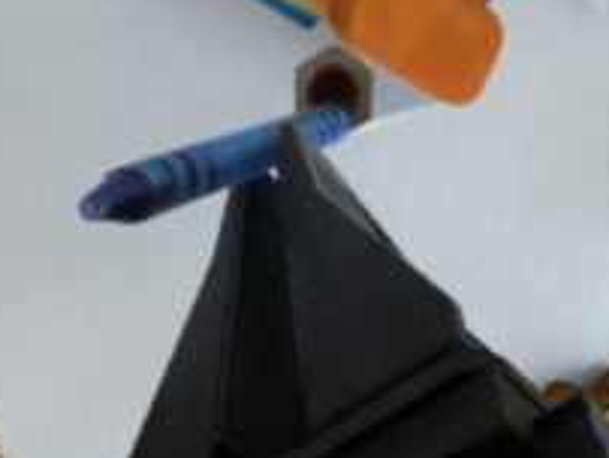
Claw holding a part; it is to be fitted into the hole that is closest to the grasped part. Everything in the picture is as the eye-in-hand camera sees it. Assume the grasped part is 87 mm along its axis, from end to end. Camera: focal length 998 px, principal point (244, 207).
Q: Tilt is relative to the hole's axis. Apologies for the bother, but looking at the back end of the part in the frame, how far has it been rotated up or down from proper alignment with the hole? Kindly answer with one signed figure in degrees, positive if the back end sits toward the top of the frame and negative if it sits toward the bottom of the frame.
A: -2°
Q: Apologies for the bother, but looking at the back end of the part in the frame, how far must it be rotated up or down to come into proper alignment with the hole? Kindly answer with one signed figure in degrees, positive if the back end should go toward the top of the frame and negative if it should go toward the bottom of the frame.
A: +2°
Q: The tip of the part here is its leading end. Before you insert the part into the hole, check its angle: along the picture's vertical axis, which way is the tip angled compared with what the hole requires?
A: Up
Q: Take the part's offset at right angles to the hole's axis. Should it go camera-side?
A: Yes.
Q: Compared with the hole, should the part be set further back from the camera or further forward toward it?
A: Further forward
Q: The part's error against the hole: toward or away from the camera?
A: Away
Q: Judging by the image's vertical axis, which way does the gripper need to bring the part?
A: Up
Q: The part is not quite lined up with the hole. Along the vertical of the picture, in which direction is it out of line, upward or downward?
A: Downward
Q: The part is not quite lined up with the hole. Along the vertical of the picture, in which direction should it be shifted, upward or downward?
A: Upward
